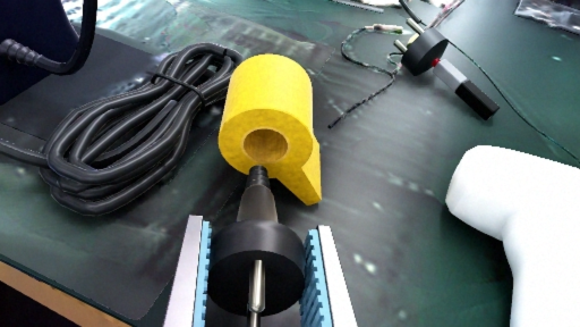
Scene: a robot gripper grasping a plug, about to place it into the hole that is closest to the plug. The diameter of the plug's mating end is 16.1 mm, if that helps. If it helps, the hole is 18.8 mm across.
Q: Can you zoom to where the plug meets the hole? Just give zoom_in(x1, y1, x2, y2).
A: zoom_in(160, 70, 380, 290)
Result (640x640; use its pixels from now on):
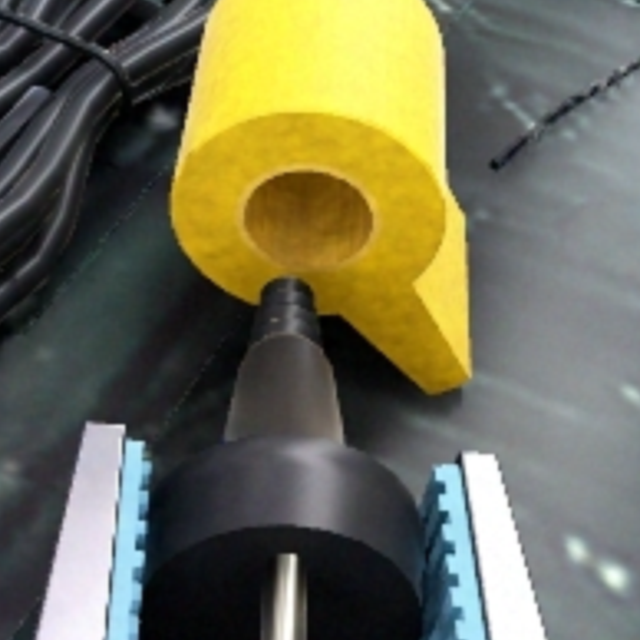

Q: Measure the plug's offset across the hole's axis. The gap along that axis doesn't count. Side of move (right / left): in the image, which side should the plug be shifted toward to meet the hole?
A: Right

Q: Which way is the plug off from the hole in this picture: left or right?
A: left

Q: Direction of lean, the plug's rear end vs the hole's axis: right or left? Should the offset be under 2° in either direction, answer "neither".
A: right

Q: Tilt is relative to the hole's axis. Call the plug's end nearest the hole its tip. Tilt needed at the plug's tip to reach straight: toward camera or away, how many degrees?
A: Toward, 10.0°

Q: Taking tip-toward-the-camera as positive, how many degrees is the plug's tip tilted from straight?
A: -10.0 degrees

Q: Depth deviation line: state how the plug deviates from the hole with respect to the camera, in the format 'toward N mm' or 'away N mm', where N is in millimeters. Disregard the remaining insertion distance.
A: away 12 mm

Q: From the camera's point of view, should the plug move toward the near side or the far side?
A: Toward the near side.

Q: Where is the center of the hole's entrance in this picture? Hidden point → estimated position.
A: (308, 220)

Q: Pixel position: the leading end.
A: (287, 288)

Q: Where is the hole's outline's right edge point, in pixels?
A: (372, 226)

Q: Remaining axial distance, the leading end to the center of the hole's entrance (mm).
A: 2 mm

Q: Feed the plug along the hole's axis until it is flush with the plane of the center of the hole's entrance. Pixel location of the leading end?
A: (288, 277)
